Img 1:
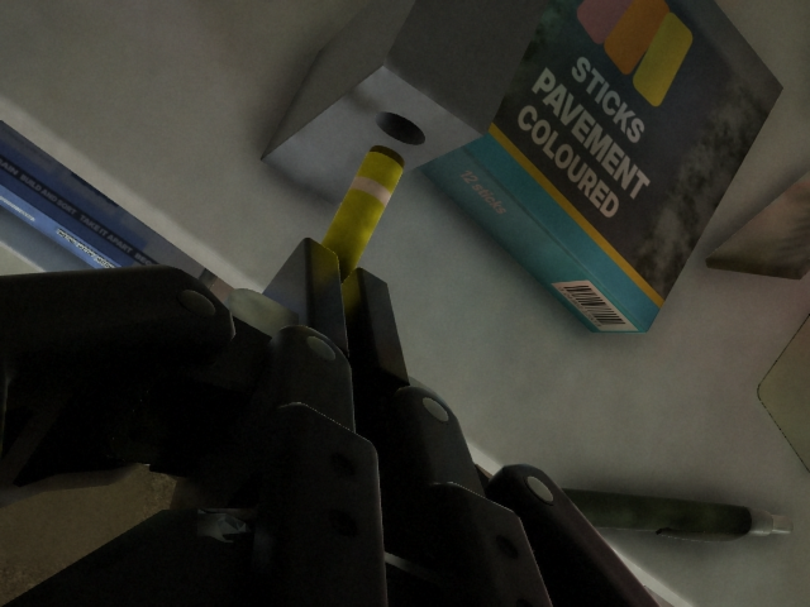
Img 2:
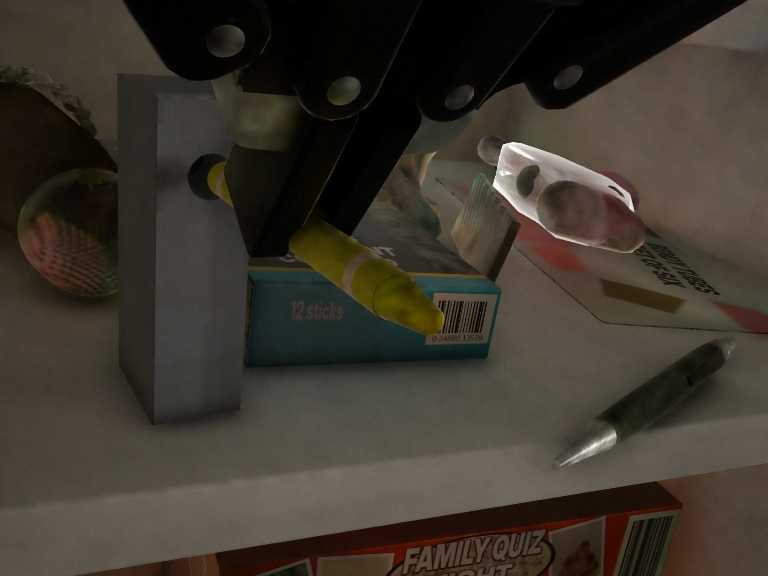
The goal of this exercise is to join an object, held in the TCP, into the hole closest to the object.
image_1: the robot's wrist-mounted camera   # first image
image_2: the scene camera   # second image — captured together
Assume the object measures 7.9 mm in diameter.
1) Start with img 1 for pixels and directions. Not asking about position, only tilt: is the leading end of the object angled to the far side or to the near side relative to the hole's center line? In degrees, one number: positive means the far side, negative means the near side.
0

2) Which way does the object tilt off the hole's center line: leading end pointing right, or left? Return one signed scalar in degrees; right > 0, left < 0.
0

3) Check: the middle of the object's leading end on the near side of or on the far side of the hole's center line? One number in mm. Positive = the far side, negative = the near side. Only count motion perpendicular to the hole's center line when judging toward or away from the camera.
-2

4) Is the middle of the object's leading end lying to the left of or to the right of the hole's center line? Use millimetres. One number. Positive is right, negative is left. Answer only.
0
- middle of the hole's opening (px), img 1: (399, 128)
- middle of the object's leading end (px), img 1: (388, 155)
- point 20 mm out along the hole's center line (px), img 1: (357, 213)
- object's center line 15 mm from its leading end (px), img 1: (356, 219)
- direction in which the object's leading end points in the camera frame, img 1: [0.41, -0.88, 0.25]
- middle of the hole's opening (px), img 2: (211, 177)
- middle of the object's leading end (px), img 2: (221, 176)
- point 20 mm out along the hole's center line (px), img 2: (243, 200)
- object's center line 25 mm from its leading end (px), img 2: (264, 206)
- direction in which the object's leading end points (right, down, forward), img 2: [-0.51, -0.35, 0.79]
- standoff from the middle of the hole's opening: 7 mm
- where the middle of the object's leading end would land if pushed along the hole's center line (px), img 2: (211, 169)
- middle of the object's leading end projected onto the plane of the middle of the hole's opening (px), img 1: (403, 126)

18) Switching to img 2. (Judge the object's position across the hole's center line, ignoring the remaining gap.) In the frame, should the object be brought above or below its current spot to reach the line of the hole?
Below

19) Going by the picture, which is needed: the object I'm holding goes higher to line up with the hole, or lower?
lower
